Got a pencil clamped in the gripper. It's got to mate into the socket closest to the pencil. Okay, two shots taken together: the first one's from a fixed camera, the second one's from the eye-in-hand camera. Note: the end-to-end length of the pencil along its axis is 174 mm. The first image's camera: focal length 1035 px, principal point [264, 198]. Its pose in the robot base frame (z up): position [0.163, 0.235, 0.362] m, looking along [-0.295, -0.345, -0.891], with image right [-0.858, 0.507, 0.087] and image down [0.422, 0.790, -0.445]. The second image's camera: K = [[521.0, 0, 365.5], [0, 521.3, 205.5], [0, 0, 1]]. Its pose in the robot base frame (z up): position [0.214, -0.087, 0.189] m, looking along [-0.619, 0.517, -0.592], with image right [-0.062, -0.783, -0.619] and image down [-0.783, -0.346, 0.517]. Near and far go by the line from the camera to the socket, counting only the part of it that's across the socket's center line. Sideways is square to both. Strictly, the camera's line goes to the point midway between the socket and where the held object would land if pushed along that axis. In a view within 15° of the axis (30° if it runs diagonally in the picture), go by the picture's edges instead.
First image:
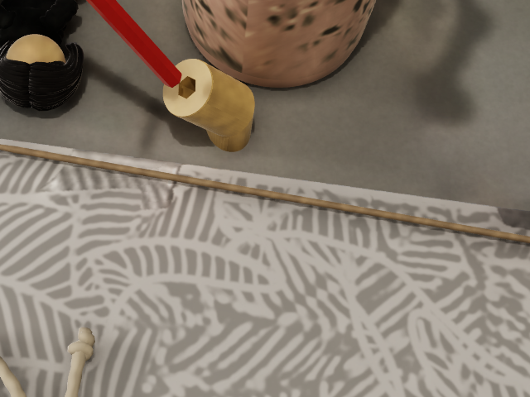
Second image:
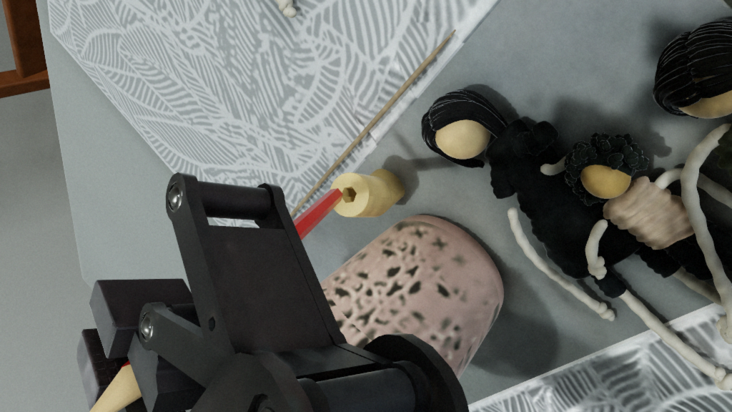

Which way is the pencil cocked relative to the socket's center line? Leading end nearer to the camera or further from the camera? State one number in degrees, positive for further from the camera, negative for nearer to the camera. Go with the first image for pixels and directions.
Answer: -11
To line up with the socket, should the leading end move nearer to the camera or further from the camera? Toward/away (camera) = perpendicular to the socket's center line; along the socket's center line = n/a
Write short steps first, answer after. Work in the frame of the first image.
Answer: The first image: leading end at [174, 80], socket at [186, 87]
The second image: leading end at [336, 194], socket at [348, 194]
Let g be the gap along the axis, d the offset away from the first image's camera, and s the offset downward in the first image
s ≈ -0.2 mm
In the first image it looks 5.0 mm out along the axis: 0.64 g + 0.77 d = 5.0
In the second image it looks 6.1 mm out along the axis: 0.45 g - 0.87 d + 0.18 s = 6.1
Solving: g = 10.0 mm, d = -1.9 mm
Answer: further
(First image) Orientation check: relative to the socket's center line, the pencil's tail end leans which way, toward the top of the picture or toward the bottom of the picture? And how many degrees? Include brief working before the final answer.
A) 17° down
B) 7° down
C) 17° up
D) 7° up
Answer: Leading end at [174, 80]
30 mm back along its center line: [125, 27]
If it were straight, that would be at [121, 54]
The difference has a component of 26.2 px toward the top of the picture
At about 2.97 px/mm, that's 26.2 / 2.97 = 8.8 mm
Its tail end leans asin(8.8 / 30) = 17° that way, so its leading end points toward the bottom of the picture
Answer: C
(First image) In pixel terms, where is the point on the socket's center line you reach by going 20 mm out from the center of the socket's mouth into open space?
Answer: [154, 71]
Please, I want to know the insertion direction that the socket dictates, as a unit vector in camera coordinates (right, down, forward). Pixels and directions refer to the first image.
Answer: [0.52, 0.20, 0.83]
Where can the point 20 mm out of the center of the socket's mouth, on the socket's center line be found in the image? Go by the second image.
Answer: [329, 193]
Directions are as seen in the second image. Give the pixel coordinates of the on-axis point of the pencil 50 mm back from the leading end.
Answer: [304, 224]
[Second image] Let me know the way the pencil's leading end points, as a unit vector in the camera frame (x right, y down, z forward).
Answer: [0.19, -0.25, 0.95]
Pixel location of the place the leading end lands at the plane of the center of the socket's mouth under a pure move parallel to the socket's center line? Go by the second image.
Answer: [345, 195]
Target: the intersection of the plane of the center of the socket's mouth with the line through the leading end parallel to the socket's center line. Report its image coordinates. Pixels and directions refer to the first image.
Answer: [190, 88]
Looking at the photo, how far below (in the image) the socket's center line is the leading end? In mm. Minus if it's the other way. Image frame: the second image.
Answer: +0.6
